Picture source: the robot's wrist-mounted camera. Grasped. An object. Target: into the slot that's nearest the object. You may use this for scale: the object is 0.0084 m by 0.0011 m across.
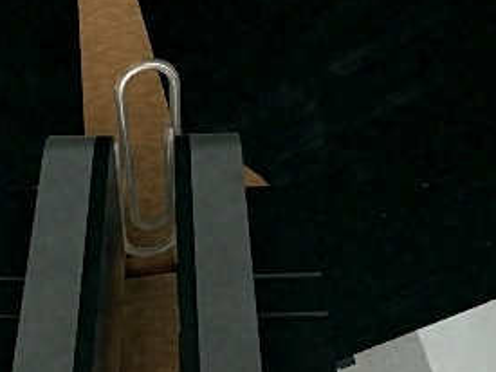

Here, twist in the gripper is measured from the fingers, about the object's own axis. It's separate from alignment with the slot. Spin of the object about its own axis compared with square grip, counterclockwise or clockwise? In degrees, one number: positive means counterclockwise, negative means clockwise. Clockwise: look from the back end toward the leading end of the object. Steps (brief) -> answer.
Across its leading end, its midline runs from (127, 259) to (176, 248)
Square in the fingers, that would run from (127, 254) to (177, 253)
So it's rolled about 16° counterclockwise
So: 16
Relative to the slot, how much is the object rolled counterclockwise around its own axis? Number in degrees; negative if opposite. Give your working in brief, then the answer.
Across its leading end, its midline runs from (127, 259) to (176, 248)
Matched to the slot, that would run from (127, 257) to (176, 250)
So it's rolled about 7° counterclockwise
So: 7
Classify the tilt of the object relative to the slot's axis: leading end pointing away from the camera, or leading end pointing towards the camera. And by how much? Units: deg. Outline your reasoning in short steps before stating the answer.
If it were straight, the object would be seen about 28° from end-on
It's seen about 40° from end-on
Its back end leans 40 - 28 = 12° away from the camera, so its leading end points towards the camera
So: Towards, 12°
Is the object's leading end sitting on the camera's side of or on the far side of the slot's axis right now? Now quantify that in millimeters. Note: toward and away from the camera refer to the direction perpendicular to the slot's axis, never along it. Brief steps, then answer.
Leading end at (152, 254), slot at (151, 265)
Gap along the axis ≈ 8.5 mm
Pushed straight in, it lands at (152, 282)
Its miss has a component of 17.8 px towards the camera
Scale that way ≈ 6.41 px/mm
Offset = 17.8 / 6.41 = 2.8 mm
So: Camera's side, 2.8 mm
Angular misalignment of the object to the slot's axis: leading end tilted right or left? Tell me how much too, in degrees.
Right, 2°
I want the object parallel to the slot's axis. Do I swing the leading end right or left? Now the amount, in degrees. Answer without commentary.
Left, 2°
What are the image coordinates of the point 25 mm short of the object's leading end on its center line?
(142, 95)
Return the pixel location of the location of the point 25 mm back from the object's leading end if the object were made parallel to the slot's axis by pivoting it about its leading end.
(150, 133)
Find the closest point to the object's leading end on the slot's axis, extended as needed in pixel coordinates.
(151, 235)
